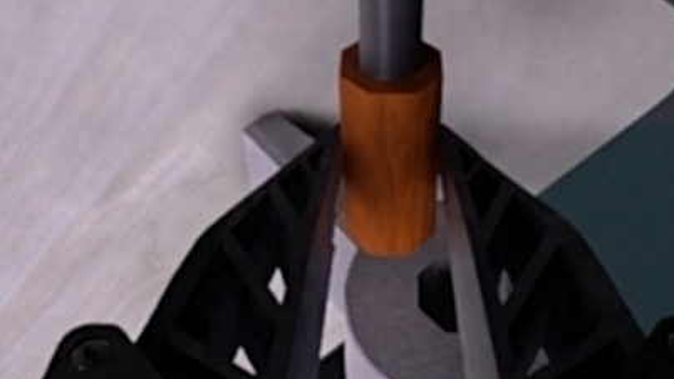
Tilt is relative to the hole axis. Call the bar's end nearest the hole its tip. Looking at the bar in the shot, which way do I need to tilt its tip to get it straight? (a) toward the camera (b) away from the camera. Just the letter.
b

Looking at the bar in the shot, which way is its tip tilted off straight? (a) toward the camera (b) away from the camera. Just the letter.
a

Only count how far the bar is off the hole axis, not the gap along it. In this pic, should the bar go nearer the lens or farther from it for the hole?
Farther

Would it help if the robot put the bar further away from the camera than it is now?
Yes

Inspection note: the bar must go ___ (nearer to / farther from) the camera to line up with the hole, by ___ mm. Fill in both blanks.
Farther from, 3.6 mm

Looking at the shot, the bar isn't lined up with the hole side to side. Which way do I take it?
Right

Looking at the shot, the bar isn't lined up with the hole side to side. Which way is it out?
Left

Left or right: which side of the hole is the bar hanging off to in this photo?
left
